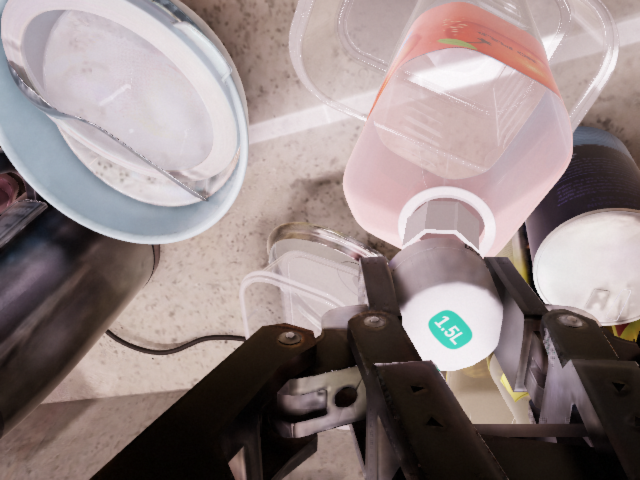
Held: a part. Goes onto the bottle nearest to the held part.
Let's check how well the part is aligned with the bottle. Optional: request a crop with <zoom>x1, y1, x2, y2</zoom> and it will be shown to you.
<zoom>330, 180, 510, 360</zoom>
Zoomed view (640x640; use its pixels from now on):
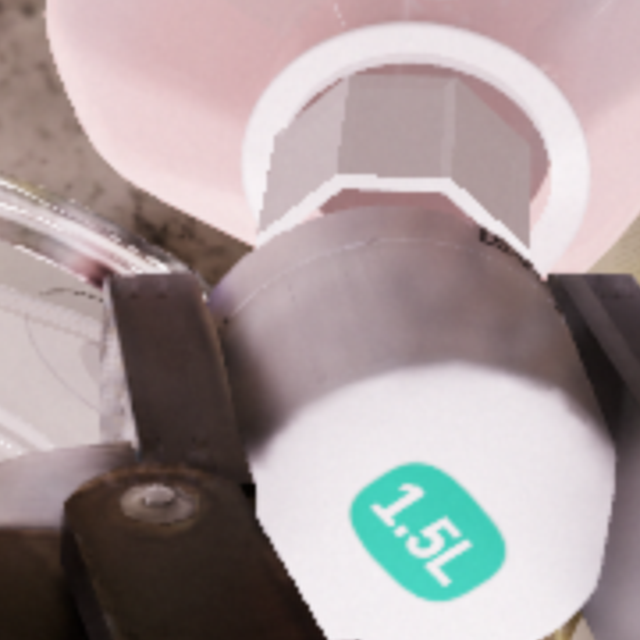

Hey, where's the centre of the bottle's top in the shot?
(389, 289)

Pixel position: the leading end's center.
(373, 368)

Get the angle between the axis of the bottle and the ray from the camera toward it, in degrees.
35

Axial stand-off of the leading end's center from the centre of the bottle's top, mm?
15.5 mm

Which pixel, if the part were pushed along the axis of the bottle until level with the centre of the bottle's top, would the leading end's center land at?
(383, 264)

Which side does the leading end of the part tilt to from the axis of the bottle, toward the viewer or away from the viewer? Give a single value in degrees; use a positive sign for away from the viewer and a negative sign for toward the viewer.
5

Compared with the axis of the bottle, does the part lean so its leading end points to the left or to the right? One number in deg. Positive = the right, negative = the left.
-13

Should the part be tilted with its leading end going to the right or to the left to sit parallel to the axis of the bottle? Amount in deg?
13° right

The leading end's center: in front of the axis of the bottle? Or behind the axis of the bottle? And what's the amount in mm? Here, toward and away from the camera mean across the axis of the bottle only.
2.6 mm in front
